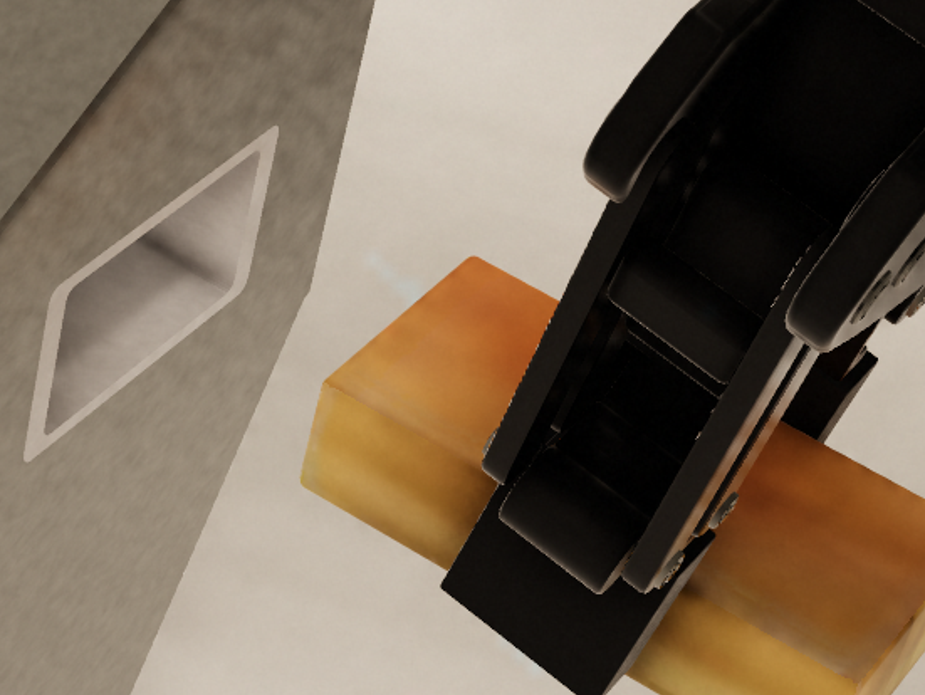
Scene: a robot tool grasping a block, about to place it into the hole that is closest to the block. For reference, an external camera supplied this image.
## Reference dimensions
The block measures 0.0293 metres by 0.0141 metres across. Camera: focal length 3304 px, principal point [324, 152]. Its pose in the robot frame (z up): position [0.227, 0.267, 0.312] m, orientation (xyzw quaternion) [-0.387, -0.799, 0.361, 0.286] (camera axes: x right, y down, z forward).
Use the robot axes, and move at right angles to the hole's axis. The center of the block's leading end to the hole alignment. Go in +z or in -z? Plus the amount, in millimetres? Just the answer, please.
6.5 mm -z
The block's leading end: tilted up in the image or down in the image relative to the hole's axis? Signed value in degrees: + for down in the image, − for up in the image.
0
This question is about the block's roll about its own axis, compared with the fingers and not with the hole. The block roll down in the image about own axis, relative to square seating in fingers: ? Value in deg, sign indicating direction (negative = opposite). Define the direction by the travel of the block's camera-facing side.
1
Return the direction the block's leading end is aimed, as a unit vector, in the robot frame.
[0.00, -1.00, 0.01]
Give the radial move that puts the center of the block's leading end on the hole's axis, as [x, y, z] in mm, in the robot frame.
[-0.1, 0.0, -6.5]
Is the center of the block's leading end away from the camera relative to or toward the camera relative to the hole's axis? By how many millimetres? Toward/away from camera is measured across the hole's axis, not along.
4.4 mm toward
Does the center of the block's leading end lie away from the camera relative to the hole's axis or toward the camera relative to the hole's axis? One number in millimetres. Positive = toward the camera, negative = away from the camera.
4.4
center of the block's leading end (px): [384, 365]
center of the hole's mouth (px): [154, 290]
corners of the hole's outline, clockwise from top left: [67, 291], [262, 145], [232, 289], [42, 440]
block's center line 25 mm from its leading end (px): [595, 483]
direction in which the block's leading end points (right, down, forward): [-0.82, -0.44, 0.35]
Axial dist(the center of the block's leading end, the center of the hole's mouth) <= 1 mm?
no
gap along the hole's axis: 27.6 mm
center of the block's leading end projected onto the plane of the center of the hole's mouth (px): [163, 242]
